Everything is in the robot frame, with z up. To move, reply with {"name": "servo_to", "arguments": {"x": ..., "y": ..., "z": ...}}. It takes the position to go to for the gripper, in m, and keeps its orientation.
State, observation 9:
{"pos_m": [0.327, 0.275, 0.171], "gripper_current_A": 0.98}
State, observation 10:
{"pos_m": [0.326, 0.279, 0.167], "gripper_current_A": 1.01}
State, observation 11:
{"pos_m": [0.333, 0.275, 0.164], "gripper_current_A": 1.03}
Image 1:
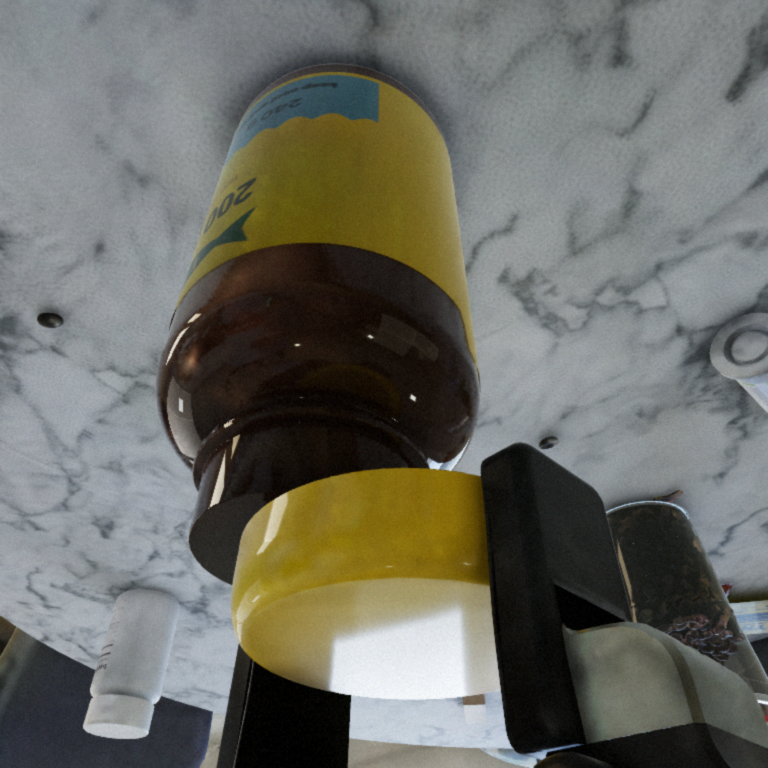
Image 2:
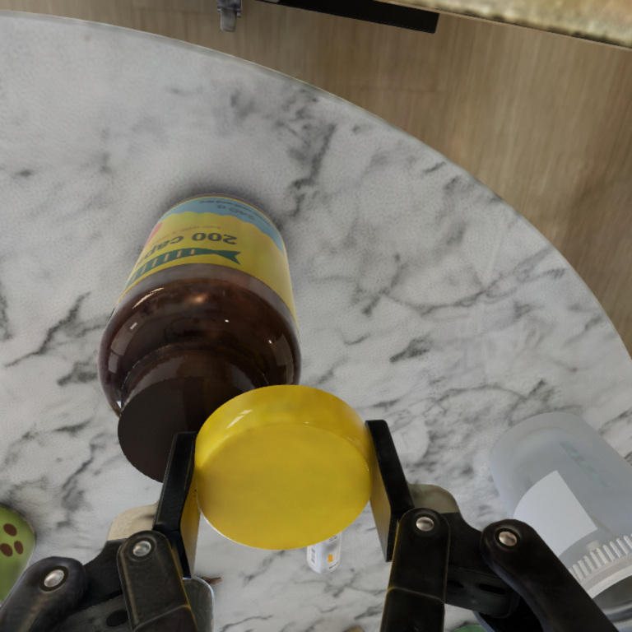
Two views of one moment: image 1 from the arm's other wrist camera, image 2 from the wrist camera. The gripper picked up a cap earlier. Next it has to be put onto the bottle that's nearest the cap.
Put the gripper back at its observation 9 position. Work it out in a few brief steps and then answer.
Now at [0.333, 0.275, 0.164]
Move by [-0.006, 0.000, 0.007]
x: 0.333 - 0.006 = 0.327
y: 0.275 + 0.000 = 0.275
z: 0.164 + 0.007 = 0.171
Answer: {"name": "servo_to", "arguments": {"x": 0.327, "y": 0.275, "z": 0.171}}
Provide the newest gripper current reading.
1.03 A
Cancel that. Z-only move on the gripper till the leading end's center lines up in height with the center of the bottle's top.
{"name": "servo_to", "arguments": {"x": 0.333, "y": 0.275, "z": 0.152}}
